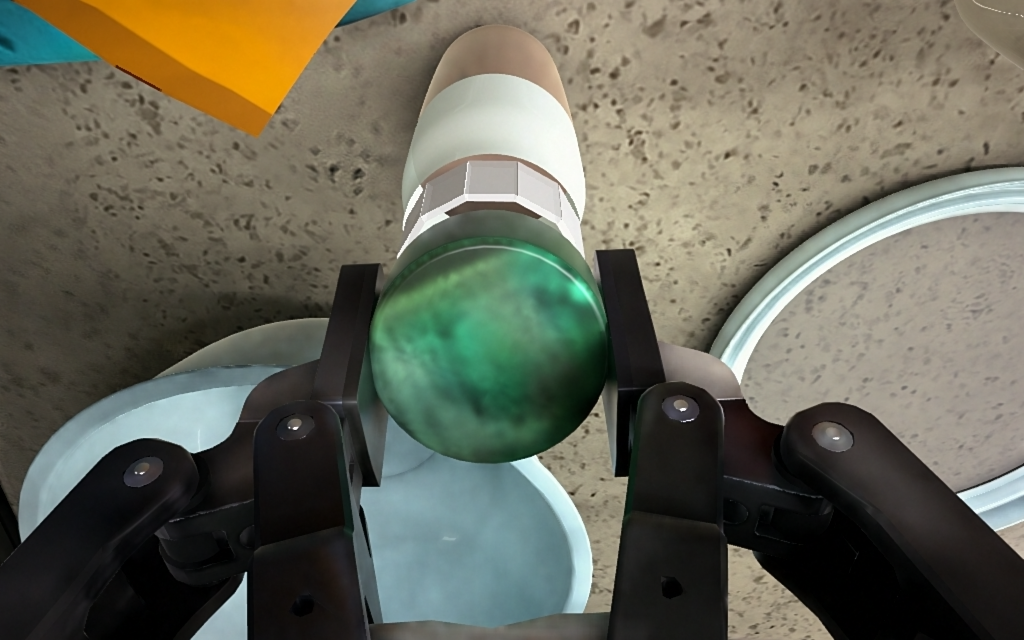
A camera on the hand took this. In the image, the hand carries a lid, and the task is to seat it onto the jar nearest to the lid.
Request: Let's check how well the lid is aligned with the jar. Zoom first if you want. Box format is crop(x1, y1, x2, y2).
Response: crop(280, 170, 630, 520)
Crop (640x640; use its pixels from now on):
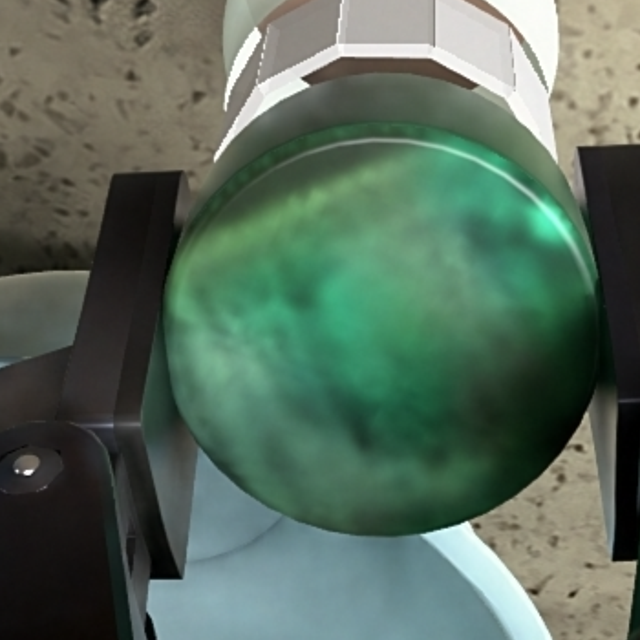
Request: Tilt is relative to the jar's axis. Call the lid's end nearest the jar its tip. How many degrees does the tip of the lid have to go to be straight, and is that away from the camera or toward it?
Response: 14°, toward the camera
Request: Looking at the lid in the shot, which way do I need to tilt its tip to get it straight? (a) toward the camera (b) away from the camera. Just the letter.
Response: a
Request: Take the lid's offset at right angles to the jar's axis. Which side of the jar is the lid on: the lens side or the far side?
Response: the far side
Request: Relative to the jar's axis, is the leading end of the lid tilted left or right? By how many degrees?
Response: 0°
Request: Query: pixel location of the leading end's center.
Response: (386, 273)
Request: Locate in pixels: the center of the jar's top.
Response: (386, 196)
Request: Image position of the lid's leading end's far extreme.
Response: (378, 452)
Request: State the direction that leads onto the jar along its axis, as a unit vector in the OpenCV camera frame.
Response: [0.00, -0.59, 0.81]
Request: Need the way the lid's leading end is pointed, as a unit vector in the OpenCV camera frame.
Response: [-0.01, -0.38, 0.93]
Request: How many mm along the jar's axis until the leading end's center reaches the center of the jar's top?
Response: 7.1 mm
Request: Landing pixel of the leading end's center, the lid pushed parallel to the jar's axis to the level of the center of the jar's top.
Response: (387, 233)
